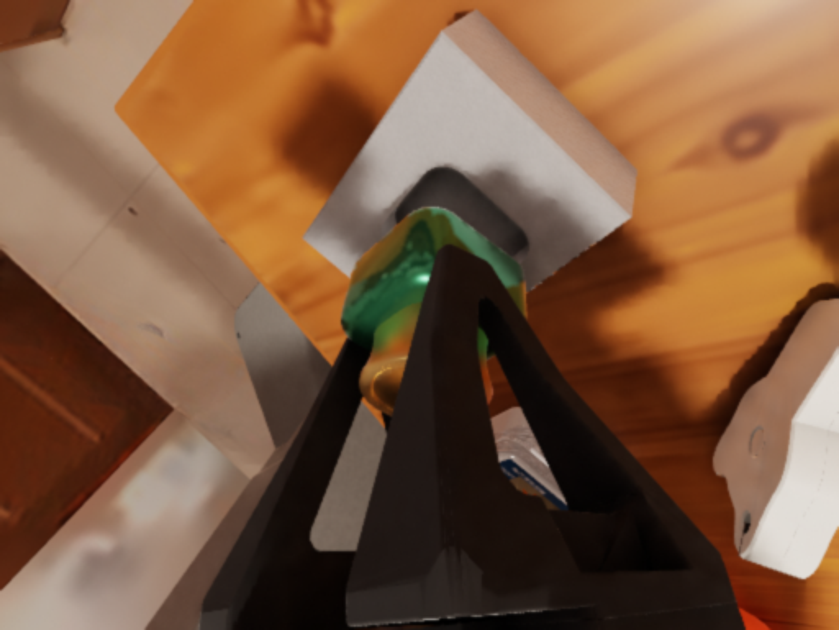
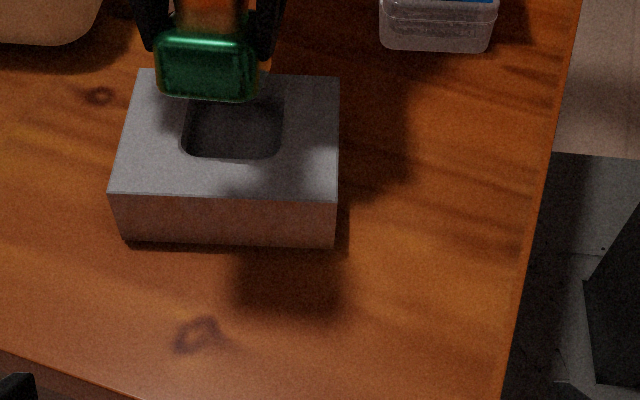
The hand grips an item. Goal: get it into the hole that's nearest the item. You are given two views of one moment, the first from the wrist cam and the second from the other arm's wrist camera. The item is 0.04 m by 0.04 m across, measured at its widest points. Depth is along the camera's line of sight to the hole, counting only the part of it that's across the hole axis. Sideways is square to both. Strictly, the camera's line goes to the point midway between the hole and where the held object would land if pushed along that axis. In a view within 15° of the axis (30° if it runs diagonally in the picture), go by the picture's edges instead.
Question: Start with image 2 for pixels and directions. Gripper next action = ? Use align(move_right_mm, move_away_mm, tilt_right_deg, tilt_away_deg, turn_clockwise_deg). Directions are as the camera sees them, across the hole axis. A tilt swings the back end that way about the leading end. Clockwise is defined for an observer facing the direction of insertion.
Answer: align(5.5, -1.0, -3, -18, -6)
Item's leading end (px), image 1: (437, 270)
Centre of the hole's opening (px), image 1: (451, 241)
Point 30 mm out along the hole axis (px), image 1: (418, 293)
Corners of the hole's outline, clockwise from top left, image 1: (440, 153), (541, 247), (459, 312), (372, 236)
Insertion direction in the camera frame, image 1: [0.36, -0.60, 0.71]
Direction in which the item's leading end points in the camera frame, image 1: [0.10, -0.78, 0.62]
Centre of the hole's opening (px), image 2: (234, 121)
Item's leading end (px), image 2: (216, 80)
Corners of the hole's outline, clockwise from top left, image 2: (191, 84), (285, 88), (279, 160), (177, 156)
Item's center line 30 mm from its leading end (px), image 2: (212, 6)
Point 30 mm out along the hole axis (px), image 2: (228, 68)
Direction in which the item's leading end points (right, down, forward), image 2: [-0.04, 0.82, 0.57]
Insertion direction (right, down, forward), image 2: [-0.03, 0.60, 0.80]
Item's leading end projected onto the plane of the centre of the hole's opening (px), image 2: (220, 120)
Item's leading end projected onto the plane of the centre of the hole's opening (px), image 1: (461, 231)
